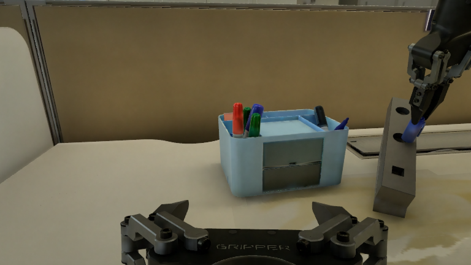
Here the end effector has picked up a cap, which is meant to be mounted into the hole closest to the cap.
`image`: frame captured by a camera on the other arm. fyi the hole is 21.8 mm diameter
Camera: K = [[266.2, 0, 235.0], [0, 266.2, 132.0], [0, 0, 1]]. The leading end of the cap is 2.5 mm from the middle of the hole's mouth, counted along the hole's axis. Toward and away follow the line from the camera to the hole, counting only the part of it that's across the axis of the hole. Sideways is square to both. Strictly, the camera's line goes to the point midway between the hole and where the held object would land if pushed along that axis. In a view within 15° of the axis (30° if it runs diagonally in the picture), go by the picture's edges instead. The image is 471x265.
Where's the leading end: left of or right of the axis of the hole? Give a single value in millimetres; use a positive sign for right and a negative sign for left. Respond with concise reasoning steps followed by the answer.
Leading end at (407, 139), hole at (400, 137)
Gap along the axis ≈ 2.5 mm
Pushed straight in, it lands at (407, 140)
Its miss has a component of 7.1 px right
Scale that way ≈ 0.74 px/mm
Offset = 7.1 / 0.74 = 9.6 mm
Answer: 9.6
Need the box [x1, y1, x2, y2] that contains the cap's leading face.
[401, 135, 414, 143]
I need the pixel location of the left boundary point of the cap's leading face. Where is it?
(401, 136)
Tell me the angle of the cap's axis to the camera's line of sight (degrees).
52
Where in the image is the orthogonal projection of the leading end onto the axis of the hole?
(401, 136)
